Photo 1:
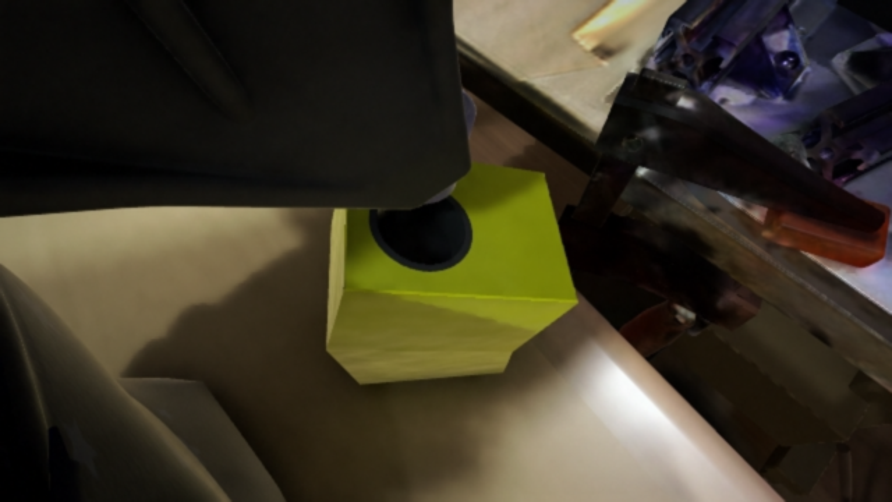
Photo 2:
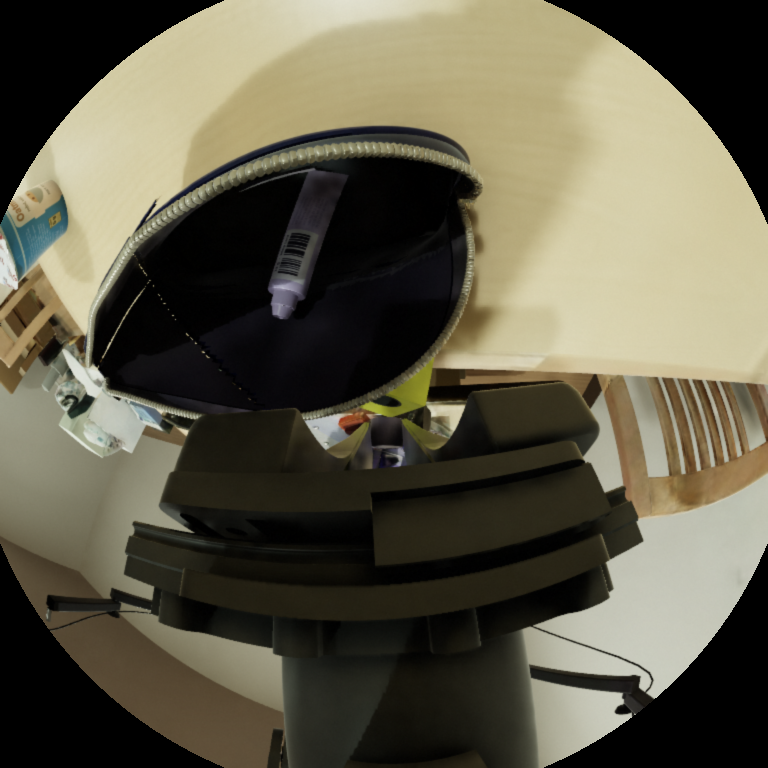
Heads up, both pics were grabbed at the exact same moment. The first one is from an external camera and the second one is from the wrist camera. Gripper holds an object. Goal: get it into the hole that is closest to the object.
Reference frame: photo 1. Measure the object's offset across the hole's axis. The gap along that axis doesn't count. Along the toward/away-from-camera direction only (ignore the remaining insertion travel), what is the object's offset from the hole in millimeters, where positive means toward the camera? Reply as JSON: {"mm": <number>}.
{"mm": -0.7}
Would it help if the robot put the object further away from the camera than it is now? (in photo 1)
No
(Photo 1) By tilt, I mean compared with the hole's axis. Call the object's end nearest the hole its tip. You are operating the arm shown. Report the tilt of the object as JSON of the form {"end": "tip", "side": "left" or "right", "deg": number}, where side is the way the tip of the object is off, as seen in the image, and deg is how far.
{"end": "tip", "side": "right", "deg": 8}
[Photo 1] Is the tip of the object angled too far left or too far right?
Too far right
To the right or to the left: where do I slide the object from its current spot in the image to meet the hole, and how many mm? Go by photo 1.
To the right, 6.5 mm
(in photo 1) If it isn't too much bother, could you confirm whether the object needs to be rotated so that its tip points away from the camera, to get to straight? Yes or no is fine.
Yes
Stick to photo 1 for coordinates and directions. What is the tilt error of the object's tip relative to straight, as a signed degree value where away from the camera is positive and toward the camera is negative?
-9°
